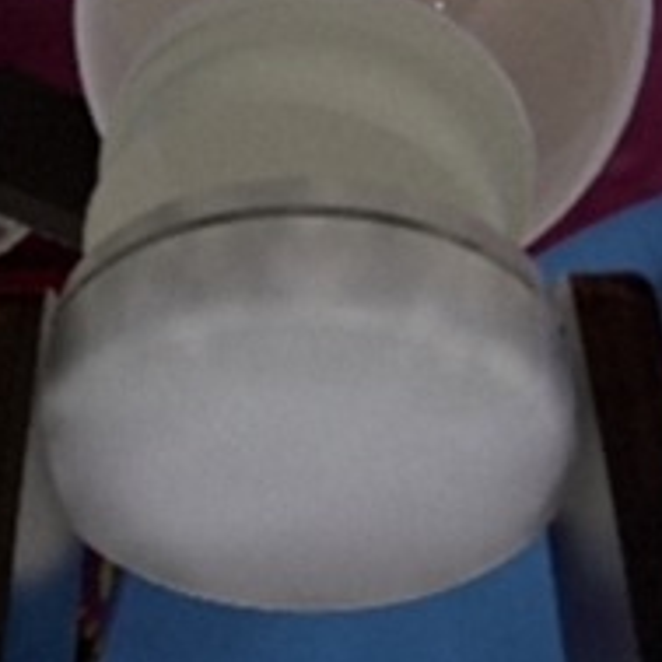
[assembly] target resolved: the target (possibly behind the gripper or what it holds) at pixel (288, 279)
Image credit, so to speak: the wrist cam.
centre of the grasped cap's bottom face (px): (307, 362)
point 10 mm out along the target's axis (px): (268, 360)
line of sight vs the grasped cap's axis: 50°
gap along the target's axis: 9.8 mm
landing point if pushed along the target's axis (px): (325, 282)
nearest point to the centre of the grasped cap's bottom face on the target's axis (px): (268, 358)
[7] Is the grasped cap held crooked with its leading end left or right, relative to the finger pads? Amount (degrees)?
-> right, 2°
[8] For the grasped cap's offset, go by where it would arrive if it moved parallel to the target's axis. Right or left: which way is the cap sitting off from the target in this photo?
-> right
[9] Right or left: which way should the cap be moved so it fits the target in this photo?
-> left
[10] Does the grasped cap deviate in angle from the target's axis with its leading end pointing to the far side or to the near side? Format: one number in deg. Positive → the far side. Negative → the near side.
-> -6
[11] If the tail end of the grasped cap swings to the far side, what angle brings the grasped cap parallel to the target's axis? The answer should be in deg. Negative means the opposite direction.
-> -6
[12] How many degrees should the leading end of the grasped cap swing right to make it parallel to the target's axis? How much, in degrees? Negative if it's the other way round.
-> 9
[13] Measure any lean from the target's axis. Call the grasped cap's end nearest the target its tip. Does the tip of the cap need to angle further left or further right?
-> Further right
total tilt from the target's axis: 11°
